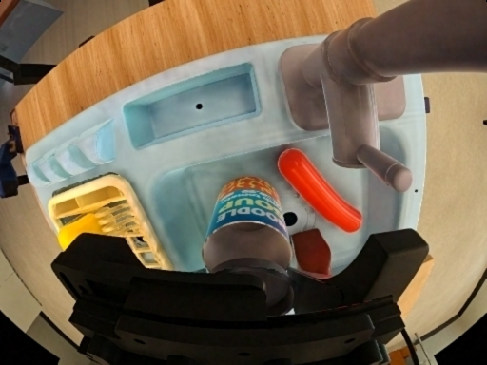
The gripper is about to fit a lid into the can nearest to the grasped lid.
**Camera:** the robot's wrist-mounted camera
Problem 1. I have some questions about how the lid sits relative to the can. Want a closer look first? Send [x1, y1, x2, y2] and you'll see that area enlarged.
[160, 180, 320, 340]
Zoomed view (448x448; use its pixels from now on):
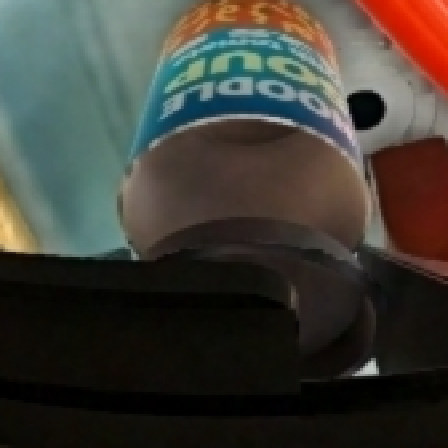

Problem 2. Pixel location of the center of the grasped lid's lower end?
[246, 302]

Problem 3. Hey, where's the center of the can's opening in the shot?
[244, 220]

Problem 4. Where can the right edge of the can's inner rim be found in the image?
[367, 219]

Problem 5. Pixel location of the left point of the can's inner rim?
[122, 215]

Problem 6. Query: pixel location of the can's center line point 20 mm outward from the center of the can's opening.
[243, 280]

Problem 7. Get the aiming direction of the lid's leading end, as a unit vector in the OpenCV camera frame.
[0.00, -0.37, 0.93]

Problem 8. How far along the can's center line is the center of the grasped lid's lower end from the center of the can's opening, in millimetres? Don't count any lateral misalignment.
12 mm

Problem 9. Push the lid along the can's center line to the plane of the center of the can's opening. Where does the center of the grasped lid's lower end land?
[246, 268]

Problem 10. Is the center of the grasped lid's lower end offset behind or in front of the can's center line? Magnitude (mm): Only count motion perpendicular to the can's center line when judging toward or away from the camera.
17 mm behind

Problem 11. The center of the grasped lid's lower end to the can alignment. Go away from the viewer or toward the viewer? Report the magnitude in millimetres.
17 mm toward

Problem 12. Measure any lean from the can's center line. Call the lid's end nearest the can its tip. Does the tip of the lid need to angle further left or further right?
Further right

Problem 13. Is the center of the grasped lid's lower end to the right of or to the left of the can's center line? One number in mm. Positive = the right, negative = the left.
1

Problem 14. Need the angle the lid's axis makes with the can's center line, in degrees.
2
